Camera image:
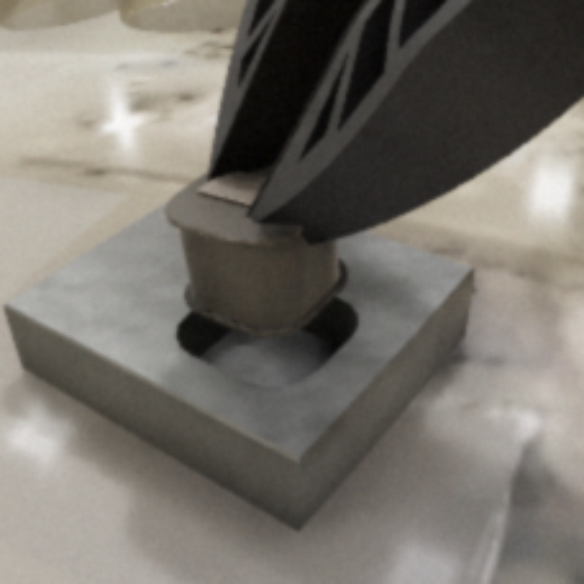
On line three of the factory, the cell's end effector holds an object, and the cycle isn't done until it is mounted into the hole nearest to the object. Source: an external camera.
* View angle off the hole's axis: 53 degrees
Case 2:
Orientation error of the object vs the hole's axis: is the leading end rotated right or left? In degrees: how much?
Right, 4 degrees
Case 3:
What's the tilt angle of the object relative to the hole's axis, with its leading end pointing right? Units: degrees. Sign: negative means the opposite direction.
4
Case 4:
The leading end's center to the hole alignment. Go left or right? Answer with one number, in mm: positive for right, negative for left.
0
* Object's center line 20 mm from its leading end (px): (252, 193)
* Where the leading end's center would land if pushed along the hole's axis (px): (269, 329)
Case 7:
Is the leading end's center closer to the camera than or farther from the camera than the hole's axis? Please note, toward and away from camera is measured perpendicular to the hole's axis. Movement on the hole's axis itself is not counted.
Closer
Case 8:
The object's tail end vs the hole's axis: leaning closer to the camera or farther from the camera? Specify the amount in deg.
Closer, 2 degrees
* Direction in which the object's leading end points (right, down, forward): [0.22, 0.71, 0.67]
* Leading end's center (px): (266, 285)
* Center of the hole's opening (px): (267, 324)
